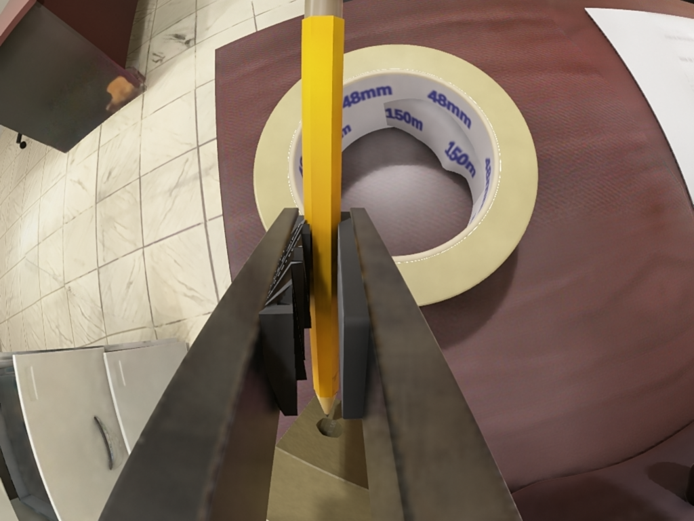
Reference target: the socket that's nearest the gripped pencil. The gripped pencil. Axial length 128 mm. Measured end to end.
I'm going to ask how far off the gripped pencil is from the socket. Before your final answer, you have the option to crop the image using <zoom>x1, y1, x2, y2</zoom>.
<zoom>270, 340, 390, 460</zoom>
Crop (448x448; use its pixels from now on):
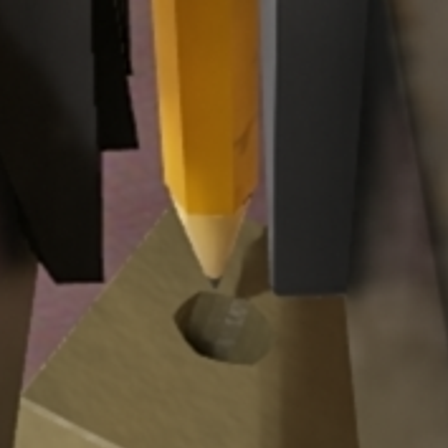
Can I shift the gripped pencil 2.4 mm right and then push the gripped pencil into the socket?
Not yet. Swing the gripped pencil's rear end 12 degrees right and 18 degrees farther from the camera, pivoting on its leading end. Then make that move, and push it straight in.
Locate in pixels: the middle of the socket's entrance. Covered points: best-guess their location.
[225, 327]
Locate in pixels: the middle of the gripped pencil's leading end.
[215, 286]
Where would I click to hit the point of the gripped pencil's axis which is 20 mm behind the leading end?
[210, 162]
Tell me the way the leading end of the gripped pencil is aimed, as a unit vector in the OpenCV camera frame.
[-0.02, 0.86, 0.51]
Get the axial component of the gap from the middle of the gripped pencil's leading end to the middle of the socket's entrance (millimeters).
5.6
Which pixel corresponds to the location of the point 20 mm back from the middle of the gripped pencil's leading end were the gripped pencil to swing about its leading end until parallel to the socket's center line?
[273, 130]
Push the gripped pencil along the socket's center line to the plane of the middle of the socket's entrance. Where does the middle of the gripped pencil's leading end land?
[200, 324]
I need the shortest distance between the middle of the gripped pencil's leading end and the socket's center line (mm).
2.5
